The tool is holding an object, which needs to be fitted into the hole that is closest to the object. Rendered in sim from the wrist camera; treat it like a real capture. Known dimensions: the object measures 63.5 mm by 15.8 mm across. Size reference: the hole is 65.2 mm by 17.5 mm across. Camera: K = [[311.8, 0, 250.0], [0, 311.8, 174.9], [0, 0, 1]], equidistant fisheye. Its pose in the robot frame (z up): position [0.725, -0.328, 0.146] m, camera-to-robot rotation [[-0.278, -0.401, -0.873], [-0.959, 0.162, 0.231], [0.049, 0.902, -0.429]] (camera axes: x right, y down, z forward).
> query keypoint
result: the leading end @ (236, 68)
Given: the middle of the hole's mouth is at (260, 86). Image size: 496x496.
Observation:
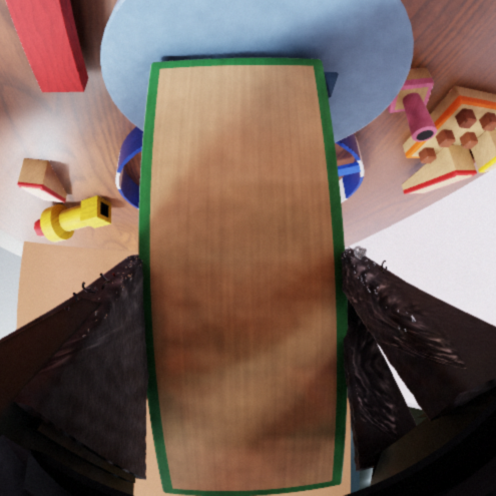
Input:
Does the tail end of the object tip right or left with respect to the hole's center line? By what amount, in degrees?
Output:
Left, 1.0 deg

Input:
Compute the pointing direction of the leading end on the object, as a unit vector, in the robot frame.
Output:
[0.18, -0.06, -0.98]

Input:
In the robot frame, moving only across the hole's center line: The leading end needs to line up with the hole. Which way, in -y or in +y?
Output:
-y

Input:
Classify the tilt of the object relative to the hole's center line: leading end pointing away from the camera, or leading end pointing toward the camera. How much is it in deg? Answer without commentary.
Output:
Toward, 10.8 deg

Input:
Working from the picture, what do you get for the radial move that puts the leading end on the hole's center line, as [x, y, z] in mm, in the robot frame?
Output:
[-15.9, -5.4, 0.0]

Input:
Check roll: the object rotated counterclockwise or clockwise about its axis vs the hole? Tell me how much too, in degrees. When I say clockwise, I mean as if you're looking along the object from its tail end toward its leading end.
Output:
Clockwise, 1.1 deg

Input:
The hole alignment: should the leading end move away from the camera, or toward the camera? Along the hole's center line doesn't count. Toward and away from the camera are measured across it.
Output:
Away

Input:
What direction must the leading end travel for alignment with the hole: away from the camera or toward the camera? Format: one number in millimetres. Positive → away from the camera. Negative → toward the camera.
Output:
14

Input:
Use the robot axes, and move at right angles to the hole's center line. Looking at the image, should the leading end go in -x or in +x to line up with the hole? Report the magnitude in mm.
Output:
-x, 16 mm
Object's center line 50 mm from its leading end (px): (239, 198)
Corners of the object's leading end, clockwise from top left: (150, 60), (322, 57), (313, 79), (159, 82)
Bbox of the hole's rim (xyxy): [180, 72, 339, 102]
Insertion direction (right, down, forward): [-0.05, -0.90, 0.43]
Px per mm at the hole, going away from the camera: 1.6
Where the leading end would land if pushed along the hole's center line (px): (236, 63)
